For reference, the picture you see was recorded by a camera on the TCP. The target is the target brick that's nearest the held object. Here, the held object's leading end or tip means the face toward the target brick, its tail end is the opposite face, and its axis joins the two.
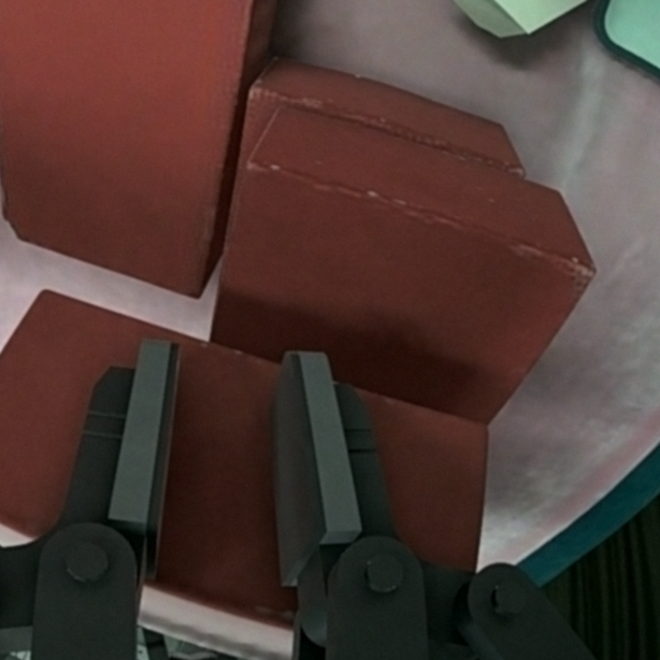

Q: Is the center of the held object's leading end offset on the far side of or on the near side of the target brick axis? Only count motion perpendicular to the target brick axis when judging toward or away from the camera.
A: far side
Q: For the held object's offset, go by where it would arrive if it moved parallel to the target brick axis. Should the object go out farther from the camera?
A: No
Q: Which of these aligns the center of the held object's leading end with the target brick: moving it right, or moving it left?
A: right
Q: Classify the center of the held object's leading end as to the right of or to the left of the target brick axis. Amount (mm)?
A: left, 34.7 mm
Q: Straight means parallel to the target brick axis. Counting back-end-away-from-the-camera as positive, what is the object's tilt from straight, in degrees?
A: 10 degrees
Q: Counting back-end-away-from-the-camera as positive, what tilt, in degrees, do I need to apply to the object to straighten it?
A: -10 degrees
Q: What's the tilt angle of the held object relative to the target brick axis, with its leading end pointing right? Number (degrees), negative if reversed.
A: 0
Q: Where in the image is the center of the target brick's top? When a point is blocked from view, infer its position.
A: (323, 443)
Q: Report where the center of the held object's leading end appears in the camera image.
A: (220, 506)
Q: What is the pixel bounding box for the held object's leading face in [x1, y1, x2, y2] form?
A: [38, 282, 503, 582]
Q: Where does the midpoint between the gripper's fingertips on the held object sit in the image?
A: (227, 407)
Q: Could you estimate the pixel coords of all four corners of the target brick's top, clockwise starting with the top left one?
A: (232, 158), (601, 271), (358, 568), (171, 512)
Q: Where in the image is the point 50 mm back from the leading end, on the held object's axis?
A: (179, 619)
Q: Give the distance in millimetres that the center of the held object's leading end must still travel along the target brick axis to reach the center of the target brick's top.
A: 39.0 mm
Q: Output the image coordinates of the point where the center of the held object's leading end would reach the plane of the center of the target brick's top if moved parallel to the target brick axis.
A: (246, 433)
